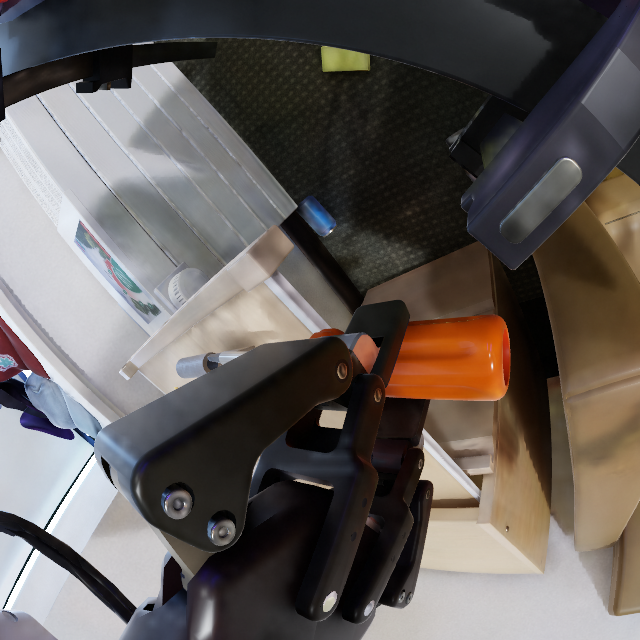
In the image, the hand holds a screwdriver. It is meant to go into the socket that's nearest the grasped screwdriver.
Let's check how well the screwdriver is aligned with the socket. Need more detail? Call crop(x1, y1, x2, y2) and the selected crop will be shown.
crop(170, 320, 270, 420)
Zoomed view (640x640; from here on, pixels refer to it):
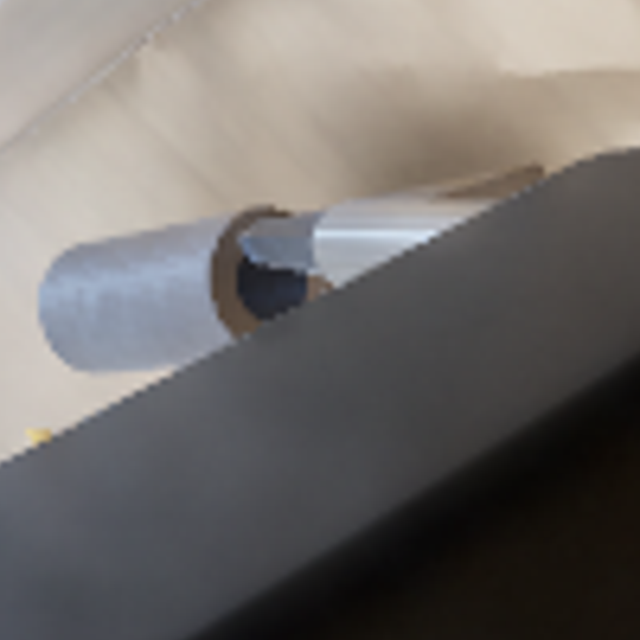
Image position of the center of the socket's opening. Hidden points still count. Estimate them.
(272, 281)
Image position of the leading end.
(245, 241)
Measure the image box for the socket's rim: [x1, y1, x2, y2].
[236, 238, 307, 324]
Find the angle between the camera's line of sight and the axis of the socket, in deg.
33.1°
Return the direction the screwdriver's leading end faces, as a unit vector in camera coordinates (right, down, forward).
[-0.76, 0.07, 0.64]
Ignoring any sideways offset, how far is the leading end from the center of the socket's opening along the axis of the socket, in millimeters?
1.8 mm
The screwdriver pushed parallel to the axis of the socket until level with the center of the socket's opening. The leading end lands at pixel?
(237, 242)
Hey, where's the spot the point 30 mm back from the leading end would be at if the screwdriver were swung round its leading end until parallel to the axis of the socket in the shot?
(400, 212)
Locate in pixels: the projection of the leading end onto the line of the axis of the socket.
(280, 280)
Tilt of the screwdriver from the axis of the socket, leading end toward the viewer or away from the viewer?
Away
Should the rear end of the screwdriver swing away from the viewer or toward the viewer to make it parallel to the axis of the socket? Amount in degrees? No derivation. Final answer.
Away, 3.1°
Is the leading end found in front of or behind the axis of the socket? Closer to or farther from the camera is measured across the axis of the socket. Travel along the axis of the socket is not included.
In front
